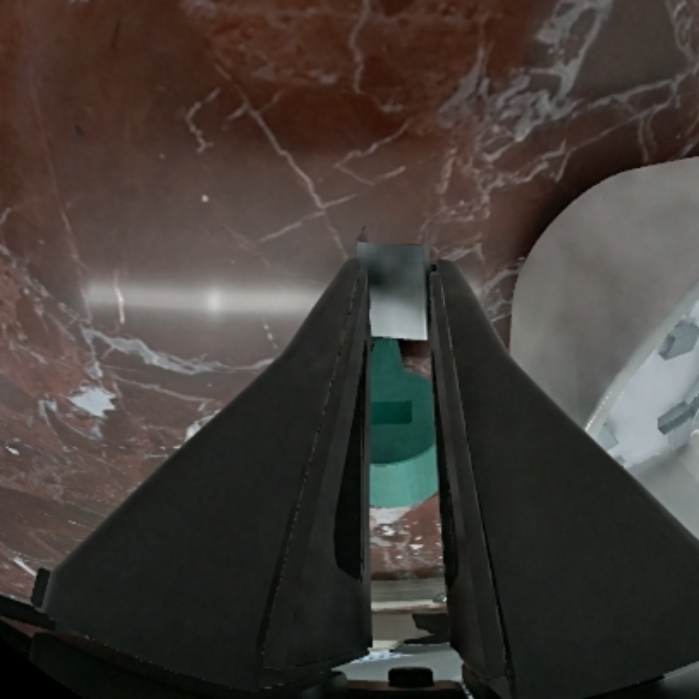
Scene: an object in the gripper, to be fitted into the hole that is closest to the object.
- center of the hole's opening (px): (383, 412)
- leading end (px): (400, 328)
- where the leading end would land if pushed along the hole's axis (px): (412, 424)
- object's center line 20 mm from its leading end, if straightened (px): (392, 249)

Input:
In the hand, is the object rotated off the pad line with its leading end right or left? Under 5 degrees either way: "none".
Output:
none

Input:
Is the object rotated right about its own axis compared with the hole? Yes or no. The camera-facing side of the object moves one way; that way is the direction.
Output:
no

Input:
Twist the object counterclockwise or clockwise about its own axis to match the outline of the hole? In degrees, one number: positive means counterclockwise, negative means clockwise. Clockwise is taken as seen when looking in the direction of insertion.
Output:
+9.9

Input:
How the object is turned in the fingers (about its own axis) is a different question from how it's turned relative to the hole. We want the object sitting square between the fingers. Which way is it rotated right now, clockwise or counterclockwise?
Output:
Right now it's rotated clockwise, by 9.9°.

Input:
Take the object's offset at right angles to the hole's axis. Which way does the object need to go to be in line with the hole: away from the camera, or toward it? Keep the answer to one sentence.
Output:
It needs to go away from the camera.

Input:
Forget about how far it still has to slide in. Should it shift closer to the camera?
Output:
No

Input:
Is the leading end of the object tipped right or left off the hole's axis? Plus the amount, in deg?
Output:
left, 0.6 degrees

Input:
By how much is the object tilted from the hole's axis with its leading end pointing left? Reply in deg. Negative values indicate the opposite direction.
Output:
+0.6

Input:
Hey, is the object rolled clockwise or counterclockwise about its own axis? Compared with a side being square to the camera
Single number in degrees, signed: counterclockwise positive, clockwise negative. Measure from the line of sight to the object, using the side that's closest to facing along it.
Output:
-13.8
